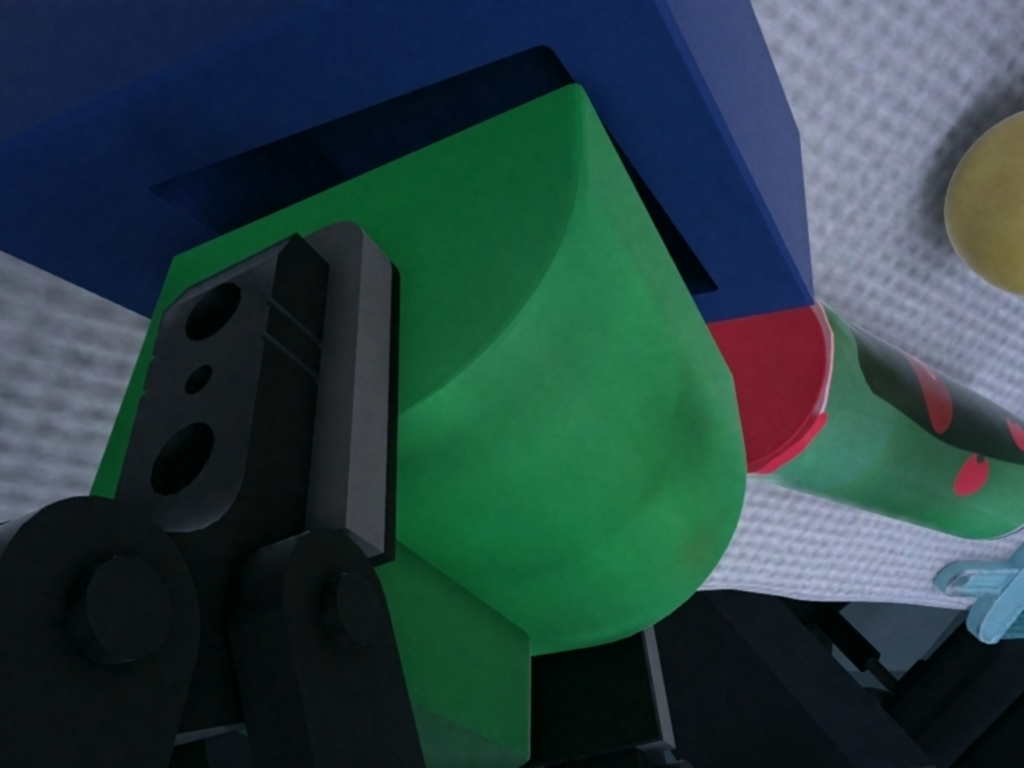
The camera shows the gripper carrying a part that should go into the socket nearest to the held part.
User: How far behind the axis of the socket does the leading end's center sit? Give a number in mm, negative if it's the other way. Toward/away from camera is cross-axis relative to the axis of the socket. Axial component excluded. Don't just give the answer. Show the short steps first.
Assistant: Leading end at [474, 324], socket at [456, 243]
Gap along the axis ≈ 13.0 mm
Pushed straight in, it lands at [479, 247]
Its miss has a component of 2.5 px away from the viewer
Scale that way ≈ 3.19 px/mm
Offset = 2.5 / 3.19 = 0.8 mm
Final answer: +0.8
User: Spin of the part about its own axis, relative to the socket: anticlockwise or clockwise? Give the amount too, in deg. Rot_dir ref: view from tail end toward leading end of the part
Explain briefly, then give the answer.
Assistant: Across its leading end, its midline runs from [310, 378] to [671, 258]
Matched to the socket, that would run from [312, 380] to [670, 256]
So it's rolled about 1° clockwise
Final answer: 1 degree clockwise
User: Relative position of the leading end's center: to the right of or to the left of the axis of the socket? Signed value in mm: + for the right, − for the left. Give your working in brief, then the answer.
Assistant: Leading end at [474, 324], socket at [456, 243]
Gap along the axis ≈ 13.0 mm
Pushed straight in, it lands at [479, 247]
Its miss has a component of 23.0 px to the right
Scale that way ≈ 6.45 px/mm
Offset = 23.0 / 6.45 = 3.6 mm
Final answer: +3.6
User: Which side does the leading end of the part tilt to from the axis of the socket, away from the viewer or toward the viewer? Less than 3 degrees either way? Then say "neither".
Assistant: away
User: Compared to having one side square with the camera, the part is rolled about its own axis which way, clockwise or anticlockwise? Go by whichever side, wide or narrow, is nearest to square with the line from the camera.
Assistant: anticlockwise
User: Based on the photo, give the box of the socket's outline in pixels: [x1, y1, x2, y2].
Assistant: [144, 42, 719, 348]
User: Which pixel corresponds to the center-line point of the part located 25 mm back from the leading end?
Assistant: [465, 467]
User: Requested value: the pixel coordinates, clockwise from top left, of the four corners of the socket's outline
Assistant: [144, 188], [547, 42], [719, 290], [409, 348]
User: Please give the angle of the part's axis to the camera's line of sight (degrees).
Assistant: 50
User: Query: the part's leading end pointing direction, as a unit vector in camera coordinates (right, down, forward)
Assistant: [0.02, -0.81, 0.59]
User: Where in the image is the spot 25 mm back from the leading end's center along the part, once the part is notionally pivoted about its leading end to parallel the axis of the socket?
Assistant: [464, 486]
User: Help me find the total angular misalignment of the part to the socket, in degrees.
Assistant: 16
